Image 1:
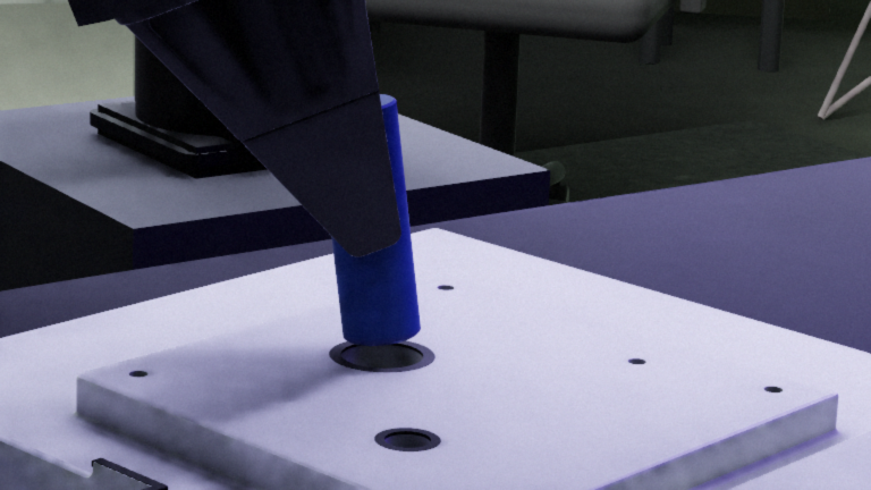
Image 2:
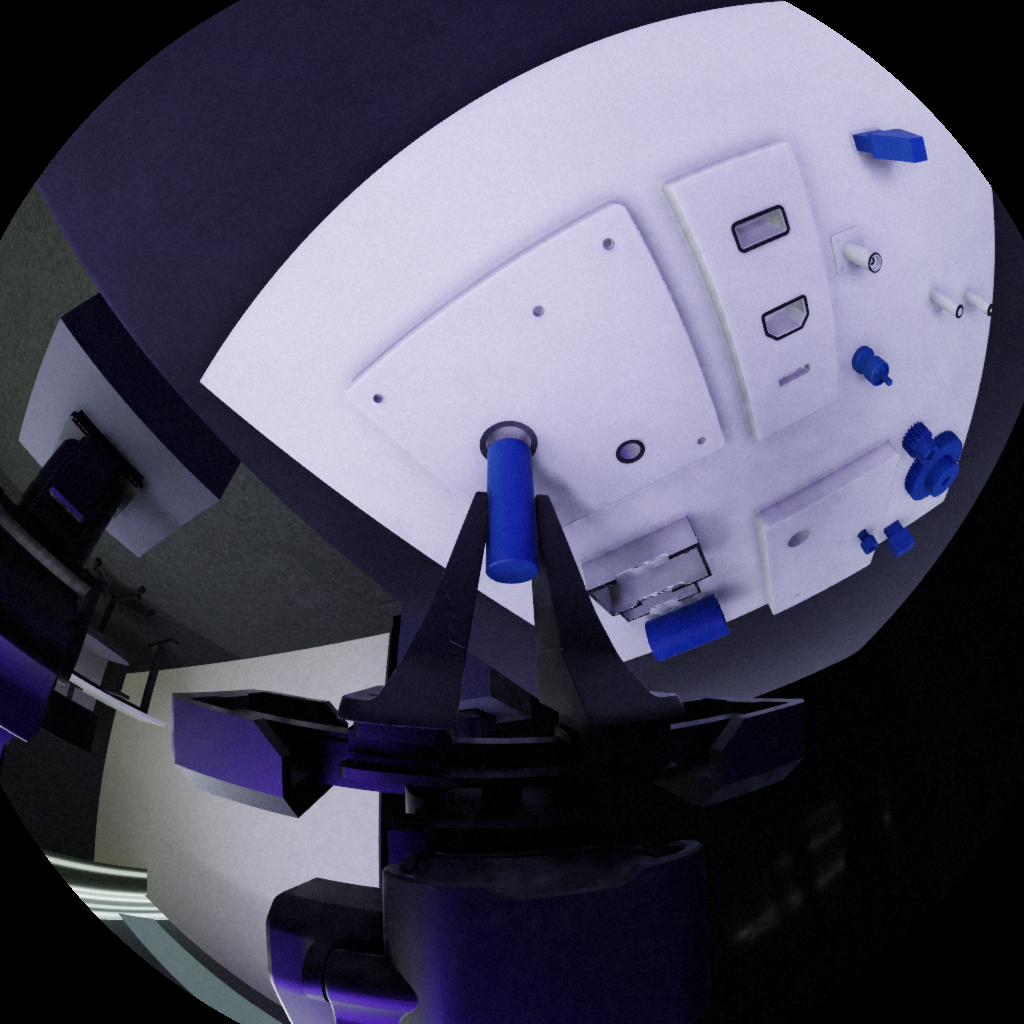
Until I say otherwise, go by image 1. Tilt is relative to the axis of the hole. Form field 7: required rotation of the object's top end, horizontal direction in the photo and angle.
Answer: Right, 8°
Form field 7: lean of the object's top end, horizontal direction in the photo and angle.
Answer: Left, 8°
